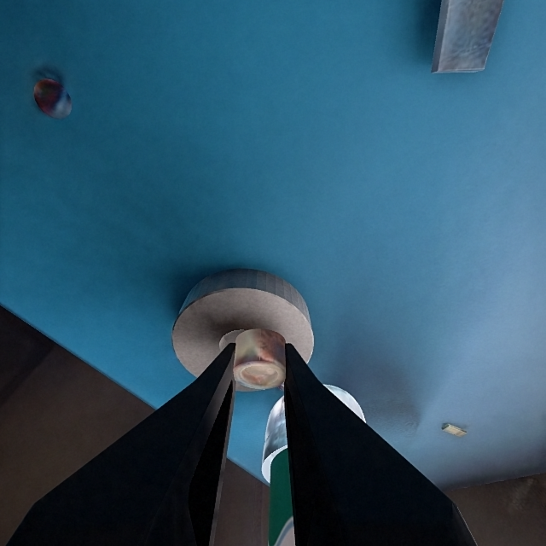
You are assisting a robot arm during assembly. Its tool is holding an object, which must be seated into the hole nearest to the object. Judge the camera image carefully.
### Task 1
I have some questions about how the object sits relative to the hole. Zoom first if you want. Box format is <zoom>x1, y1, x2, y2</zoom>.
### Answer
<zoom>180, 260, 320, 400</zoom>
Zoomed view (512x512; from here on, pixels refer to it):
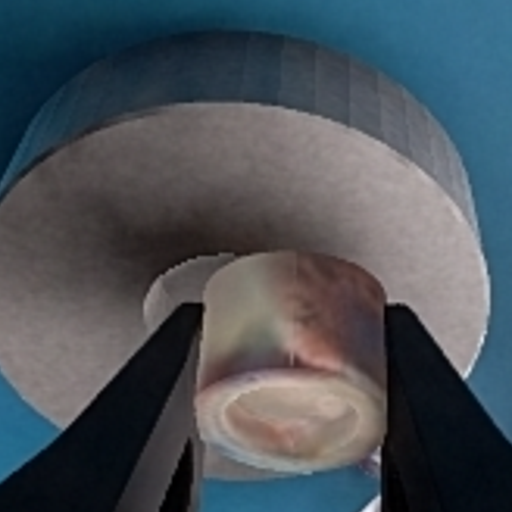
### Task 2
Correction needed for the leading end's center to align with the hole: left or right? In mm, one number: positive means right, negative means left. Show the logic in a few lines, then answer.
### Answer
Leading end at (295, 302), hole at (231, 319)
Gap along the axis ≈ 5.6 mm
Pushed straight in, it lands at (296, 269)
Its miss has a component of 60.8 px right
Scale that way ≈ 7.9 px/mm
Offset = 60.8 / 7.9 = 7.7 mm
Answer: -7.7
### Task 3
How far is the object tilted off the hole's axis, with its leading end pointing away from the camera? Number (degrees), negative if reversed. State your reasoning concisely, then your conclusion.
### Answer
If it were straight, the object would be seen about 45° from end-on
It's seen about 59° from end-on
Its rear end leans 59 - 45 = 14° farther from the camera, so its leading end points closer to the camera
Answer: -14
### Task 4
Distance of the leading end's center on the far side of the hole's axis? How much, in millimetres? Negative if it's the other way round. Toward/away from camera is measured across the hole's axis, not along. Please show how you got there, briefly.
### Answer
Leading end at (295, 302), hole at (231, 319)
Gap along the axis ≈ 5.6 mm
Pushed straight in, it lands at (296, 269)
Its miss has a component of 54.4 px closer to the camera
Scale that way ≈ 5.76 px/mm
Offset = 54.4 / 5.76 = 9.4 mm
Answer: -9.4
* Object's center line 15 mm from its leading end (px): (289, 425)
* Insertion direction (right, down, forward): [-0.01, -0.50, 0.86]
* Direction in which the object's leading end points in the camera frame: [0.01, -0.69, 0.73]
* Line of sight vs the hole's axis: 47°
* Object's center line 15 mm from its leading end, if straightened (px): (291, 406)
